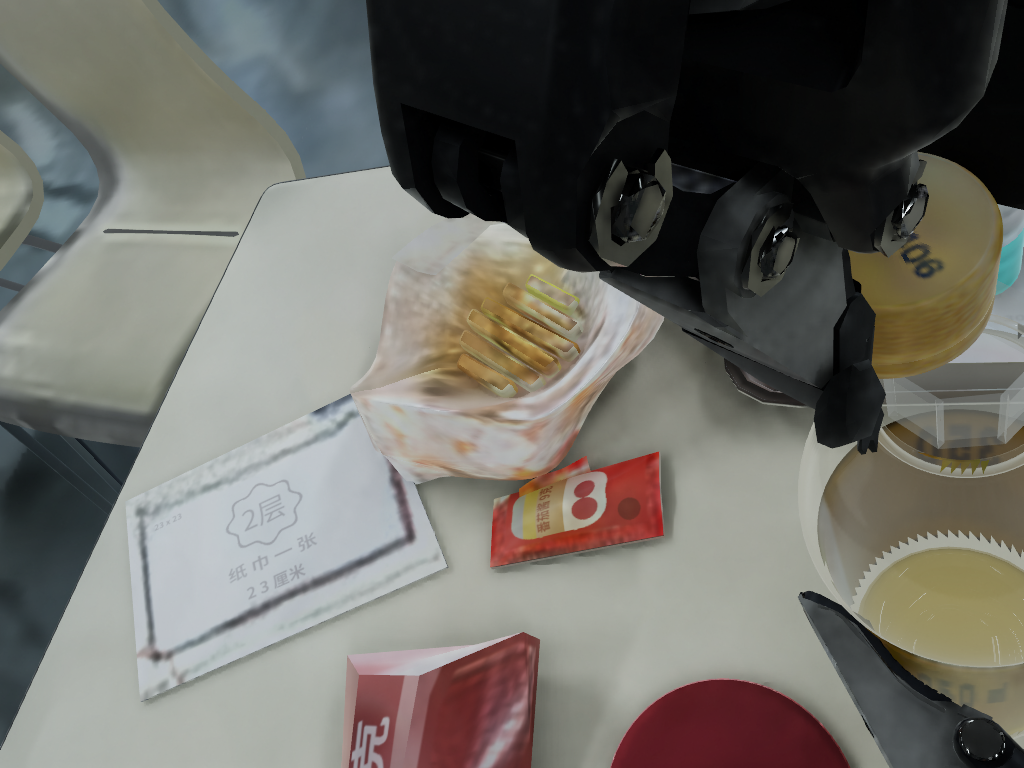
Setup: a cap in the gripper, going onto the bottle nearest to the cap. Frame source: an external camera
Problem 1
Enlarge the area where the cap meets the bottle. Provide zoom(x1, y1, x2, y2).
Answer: zoom(534, 70, 1024, 560)
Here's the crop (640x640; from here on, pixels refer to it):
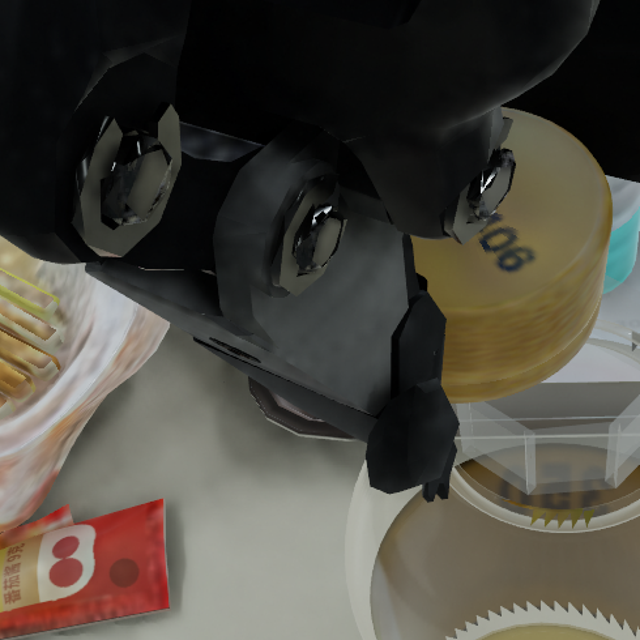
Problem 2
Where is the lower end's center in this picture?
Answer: (458, 295)
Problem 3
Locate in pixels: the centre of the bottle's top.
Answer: (558, 350)
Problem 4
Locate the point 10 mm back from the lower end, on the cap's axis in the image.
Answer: (458, 244)
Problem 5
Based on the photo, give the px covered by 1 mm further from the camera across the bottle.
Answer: 7.5
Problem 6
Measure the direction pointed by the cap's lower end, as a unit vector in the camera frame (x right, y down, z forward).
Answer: [0.34, 0.48, 0.81]
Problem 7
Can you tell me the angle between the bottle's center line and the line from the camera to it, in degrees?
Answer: 32.8
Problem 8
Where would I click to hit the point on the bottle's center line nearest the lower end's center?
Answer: (559, 331)
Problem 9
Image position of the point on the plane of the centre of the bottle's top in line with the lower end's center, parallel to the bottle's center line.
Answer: (459, 315)
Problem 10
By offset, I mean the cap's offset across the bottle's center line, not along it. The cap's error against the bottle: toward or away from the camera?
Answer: Away
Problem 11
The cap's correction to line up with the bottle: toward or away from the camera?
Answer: Toward
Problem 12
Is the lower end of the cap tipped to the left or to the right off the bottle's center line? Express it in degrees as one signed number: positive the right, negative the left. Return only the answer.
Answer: -3.0
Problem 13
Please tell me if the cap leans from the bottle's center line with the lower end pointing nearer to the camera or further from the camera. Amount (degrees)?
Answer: 1.7° further
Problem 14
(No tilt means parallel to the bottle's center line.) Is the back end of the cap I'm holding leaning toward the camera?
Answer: Yes.
